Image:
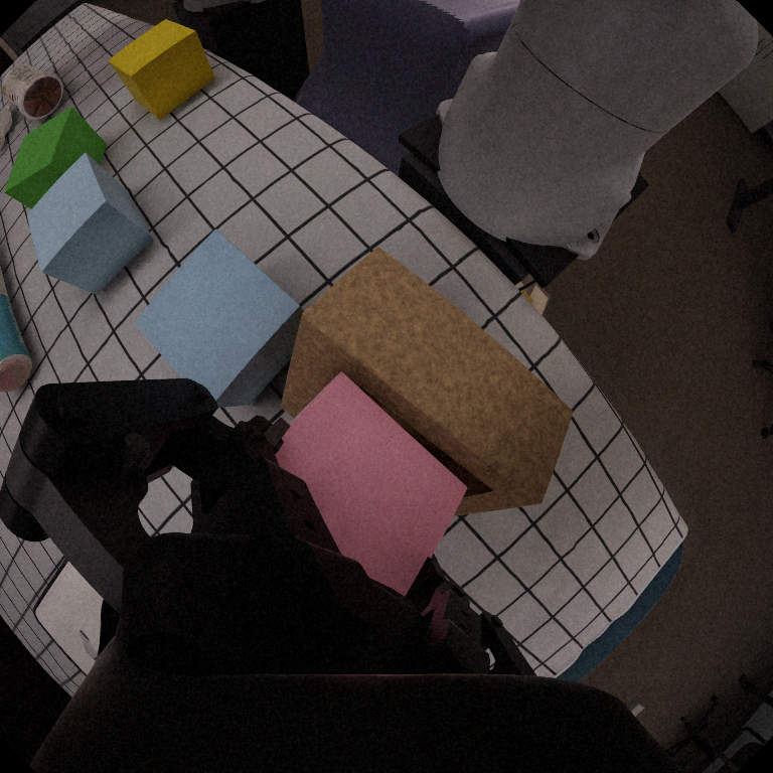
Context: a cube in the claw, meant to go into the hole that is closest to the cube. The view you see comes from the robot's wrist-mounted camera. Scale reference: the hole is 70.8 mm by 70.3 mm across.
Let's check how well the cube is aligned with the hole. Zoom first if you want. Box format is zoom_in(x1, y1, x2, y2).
zoom_in(180, 260, 510, 590)
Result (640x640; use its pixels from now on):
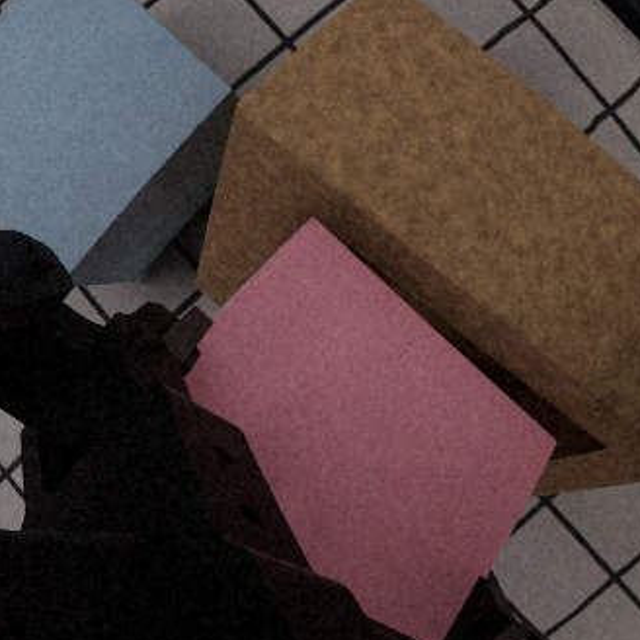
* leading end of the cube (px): (367,368)
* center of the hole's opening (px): (420,384)
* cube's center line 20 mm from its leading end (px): (321,433)
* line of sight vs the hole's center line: 69°
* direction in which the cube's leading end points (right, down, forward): [0.50, -0.65, 0.57]
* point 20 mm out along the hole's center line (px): (377,449)
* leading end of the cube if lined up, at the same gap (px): (408,403)
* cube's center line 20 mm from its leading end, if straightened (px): (319,434)
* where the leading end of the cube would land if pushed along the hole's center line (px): (380,350)
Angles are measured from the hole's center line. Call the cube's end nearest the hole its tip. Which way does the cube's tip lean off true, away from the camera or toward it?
Away
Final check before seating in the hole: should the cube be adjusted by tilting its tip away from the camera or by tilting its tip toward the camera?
It should be adjusted by tilting its tip 5° toward the camera.
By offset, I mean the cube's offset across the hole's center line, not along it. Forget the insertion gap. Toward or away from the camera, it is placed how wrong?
Too much toward the camera
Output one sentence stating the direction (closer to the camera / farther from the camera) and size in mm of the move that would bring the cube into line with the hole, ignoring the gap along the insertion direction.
Move it 3.6 mm farther from the camera.
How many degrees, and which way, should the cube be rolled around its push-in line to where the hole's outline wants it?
8° counterclockwise.
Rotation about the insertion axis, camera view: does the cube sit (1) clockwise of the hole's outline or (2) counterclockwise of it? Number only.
1
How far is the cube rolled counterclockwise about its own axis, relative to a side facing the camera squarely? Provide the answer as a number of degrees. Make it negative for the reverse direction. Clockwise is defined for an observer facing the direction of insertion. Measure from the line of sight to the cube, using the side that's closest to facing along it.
-15
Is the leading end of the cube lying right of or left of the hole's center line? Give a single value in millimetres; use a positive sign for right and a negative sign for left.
-13.0
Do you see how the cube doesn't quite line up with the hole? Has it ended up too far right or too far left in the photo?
It's ended up too far left.
